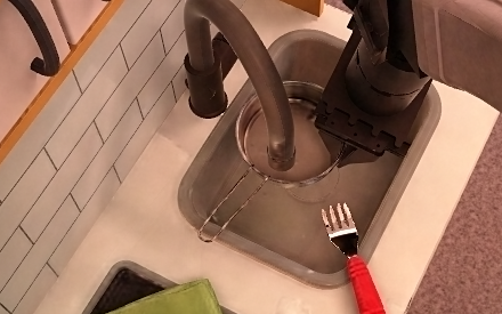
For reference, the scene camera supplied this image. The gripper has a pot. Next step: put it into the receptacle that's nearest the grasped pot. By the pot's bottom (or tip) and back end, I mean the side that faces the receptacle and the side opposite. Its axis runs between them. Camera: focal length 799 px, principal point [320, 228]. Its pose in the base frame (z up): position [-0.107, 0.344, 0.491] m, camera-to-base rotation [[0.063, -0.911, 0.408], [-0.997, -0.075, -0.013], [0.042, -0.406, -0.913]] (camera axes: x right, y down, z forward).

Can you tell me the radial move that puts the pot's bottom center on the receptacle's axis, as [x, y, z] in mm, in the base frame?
[0.9, -20.4, 0.0]
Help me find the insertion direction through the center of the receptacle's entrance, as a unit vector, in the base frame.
[0.00, 0.00, -1.00]
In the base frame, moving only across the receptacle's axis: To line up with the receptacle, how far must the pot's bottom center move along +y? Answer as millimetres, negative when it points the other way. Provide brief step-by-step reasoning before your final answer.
Move right ≈ 20.4 mm, along [0.03, -1.00, 0.00]
Move to the far side ≈ 0.2 mm, along [1.00, 0.03, 0.00]
y: 20.4 × -1.0 + 0.2 × 0.03 = -20.4 mm
So: -20.4
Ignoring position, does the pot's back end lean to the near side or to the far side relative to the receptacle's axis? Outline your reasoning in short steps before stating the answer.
If it were straight, the pot would be seen about 30° from end-on
It's seen about 25° from end-on
Its back end leans 30 - 25 = 5° to the near side, so its bottom points to the far side
So: Near side
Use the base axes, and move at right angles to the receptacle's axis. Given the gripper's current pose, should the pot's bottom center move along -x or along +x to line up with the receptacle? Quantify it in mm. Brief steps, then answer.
Move right ≈ 20.4 mm, along [0.03, -1.00, 0.00]
Move to the far side ≈ 0.2 mm, along [1.00, 0.03, 0.00]
x: 20.4 × 0.03 + 0.2 × 1.0 = 0.8 mm
So: 0.8 mm +x
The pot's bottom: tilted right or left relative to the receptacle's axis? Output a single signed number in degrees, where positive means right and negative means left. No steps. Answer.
0
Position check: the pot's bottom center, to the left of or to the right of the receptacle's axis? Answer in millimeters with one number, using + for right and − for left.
-20.4
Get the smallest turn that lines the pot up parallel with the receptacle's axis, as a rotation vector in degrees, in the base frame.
[0, 5, 0]
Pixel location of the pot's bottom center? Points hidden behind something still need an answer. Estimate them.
[292, 142]
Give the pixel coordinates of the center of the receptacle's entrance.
[314, 146]
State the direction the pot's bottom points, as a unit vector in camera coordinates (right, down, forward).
[-0.04, 0.32, 0.95]
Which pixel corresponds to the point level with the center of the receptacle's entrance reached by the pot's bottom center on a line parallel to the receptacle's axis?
[292, 145]
